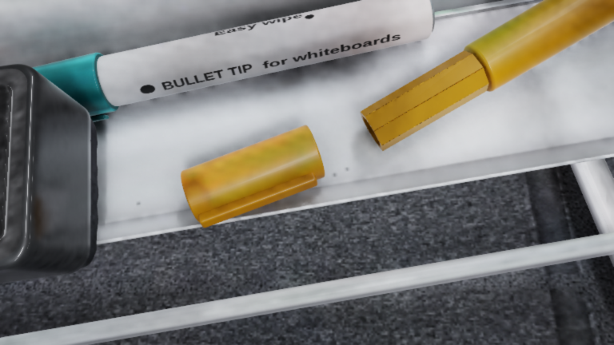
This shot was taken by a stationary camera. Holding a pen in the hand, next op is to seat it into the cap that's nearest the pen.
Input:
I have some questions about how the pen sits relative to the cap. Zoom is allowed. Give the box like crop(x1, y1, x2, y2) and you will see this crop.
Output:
crop(260, 0, 540, 280)
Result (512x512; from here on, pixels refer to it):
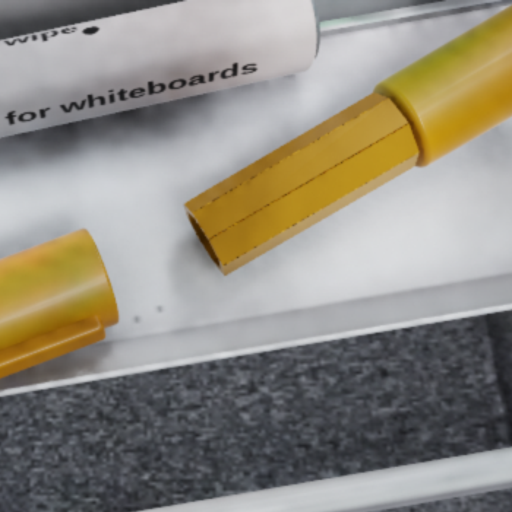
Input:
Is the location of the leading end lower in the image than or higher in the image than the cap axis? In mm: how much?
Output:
0 mm
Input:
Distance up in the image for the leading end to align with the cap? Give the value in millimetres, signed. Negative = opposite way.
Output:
0
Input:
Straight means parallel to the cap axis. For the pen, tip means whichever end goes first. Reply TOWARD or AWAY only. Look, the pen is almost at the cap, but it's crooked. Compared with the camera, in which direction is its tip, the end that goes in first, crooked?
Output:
AWAY
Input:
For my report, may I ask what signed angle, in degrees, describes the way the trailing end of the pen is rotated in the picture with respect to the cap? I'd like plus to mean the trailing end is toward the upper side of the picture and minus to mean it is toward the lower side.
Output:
+11°
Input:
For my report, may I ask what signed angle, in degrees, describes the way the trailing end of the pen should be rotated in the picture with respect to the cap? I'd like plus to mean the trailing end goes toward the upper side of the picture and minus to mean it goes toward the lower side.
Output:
-11°
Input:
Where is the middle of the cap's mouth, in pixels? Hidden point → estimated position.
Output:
(101, 275)
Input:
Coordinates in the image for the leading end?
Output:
(204, 240)
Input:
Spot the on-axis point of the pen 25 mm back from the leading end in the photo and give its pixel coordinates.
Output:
(337, 162)
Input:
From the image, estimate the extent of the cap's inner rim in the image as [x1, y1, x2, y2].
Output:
[86, 232, 118, 319]
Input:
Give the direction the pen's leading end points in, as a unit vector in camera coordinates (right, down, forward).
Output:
[-0.86, 0.50, 0.06]
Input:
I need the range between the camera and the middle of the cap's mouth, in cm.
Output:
13.8 cm
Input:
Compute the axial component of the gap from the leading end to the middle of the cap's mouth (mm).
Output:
18
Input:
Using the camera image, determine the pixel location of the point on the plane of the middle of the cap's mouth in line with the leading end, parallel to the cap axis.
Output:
(99, 276)
